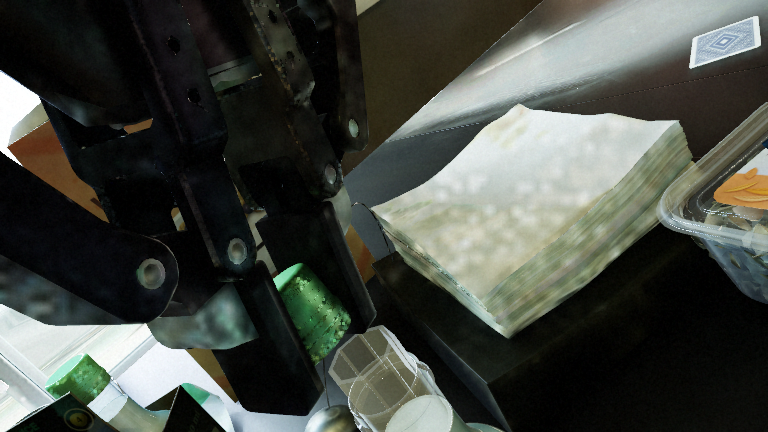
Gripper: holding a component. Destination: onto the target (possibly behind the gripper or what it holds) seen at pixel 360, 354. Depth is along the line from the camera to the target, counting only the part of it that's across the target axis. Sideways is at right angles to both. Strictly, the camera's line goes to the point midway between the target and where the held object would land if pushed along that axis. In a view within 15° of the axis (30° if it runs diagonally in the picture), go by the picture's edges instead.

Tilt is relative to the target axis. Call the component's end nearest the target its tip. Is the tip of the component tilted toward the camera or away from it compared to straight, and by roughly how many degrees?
Toward the camera, 13°
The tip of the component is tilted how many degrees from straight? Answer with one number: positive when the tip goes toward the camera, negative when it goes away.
+13°
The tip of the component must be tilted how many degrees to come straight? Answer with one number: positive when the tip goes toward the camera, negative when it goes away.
-13°
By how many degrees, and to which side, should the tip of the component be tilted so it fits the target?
3° to the left
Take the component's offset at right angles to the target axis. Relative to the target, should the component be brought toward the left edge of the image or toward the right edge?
It should be brought toward the right edge.
